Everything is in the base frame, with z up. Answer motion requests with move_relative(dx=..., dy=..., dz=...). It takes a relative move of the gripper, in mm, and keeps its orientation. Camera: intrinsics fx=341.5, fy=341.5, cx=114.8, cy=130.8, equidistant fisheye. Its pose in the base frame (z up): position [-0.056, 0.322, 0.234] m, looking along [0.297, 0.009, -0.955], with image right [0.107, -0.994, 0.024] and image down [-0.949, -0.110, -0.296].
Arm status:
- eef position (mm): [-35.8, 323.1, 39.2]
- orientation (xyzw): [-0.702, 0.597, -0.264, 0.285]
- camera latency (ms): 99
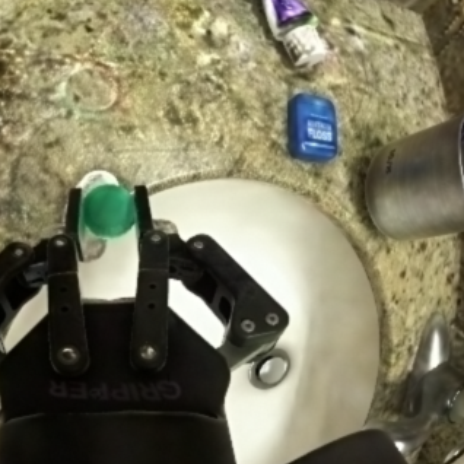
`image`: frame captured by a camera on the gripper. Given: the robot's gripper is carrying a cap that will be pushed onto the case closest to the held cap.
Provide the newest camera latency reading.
99 ms
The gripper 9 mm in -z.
move_relative(dx=0.0, dy=0.0, dz=-9.0)
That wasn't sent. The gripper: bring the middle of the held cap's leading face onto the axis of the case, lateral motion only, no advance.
move_relative(dx=14.5, dy=7.8, dz=0.0)
